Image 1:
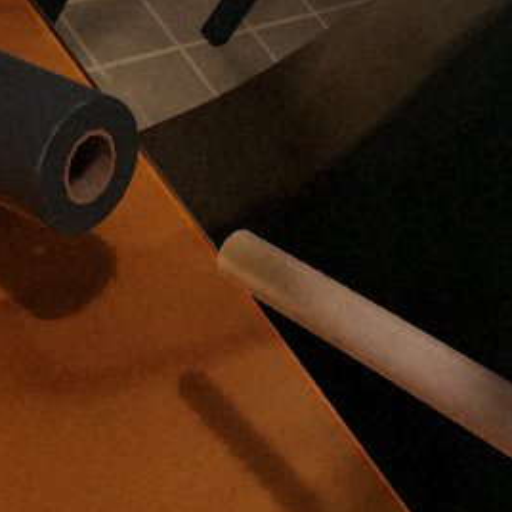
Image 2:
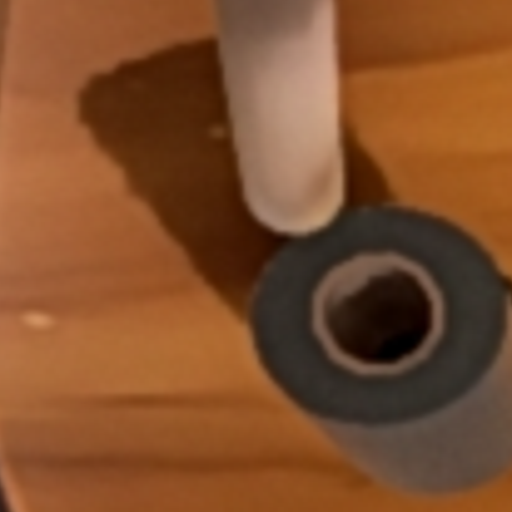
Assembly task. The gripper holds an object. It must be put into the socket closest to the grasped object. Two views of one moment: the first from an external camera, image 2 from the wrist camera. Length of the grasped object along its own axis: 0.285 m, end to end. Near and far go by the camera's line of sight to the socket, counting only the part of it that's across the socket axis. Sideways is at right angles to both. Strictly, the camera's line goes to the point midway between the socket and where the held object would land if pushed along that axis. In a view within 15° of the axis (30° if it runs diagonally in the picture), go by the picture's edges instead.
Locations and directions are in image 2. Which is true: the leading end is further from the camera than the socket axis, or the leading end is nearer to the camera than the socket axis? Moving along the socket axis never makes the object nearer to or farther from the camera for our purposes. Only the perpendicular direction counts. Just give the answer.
further
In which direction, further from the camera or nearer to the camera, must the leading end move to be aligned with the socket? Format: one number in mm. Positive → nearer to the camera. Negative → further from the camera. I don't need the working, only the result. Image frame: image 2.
6
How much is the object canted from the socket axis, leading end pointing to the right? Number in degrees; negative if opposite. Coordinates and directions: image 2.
-7
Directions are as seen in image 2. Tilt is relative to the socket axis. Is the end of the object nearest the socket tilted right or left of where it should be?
left
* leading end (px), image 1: [233, 253]
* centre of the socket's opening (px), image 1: [90, 167]
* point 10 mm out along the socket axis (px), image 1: [132, 186]
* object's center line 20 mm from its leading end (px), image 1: [321, 303]
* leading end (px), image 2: [294, 191]
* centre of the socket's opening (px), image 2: [378, 313]
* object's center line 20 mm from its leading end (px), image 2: [287, 123]
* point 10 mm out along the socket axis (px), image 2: [364, 291]
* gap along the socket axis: 31 mm
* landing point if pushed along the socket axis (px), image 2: [345, 272]
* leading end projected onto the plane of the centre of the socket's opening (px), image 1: [99, 190]
